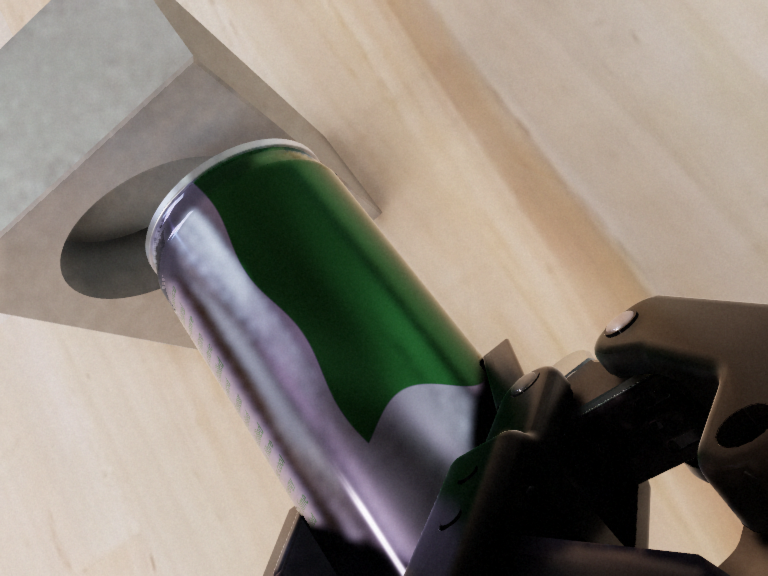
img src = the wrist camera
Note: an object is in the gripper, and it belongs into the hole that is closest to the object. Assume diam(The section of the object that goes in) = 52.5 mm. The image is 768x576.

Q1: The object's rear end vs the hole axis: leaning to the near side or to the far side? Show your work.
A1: Leading end at (237, 214)
50 mm back along its center line: (342, 362)
If it were straight, that would be at (341, 368)
The difference has a component of 4.4 px to the near side
At about 1.24 px/mm, that's 4.4 / 1.24 = 3.5 mm
Its rear end leans asin(3.5 / 50) = 4° that way, so its leading end points to the far side
Final answer: near side
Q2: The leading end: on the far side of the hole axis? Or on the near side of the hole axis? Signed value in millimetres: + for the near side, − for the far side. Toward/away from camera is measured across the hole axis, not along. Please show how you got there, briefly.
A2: Leading end at (237, 214), hole at (164, 232)
Gap along the axis ≈ 12.6 mm
Pushed straight in, it lands at (214, 179)
Its miss has a component of 19.0 px to the near side
Scale that way ≈ 2.05 px/mm
Offset = 19.0 / 2.05 = 9.3 mm
Final answer: +9.3
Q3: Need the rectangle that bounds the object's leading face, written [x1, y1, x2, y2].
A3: [145, 137, 320, 282]
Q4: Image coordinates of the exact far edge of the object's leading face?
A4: (261, 258)
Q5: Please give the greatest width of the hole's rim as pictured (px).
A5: 214 px
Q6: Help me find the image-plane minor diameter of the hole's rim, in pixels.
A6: 113 px
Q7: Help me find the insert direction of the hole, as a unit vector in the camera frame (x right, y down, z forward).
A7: [-0.56, -0.76, 0.33]
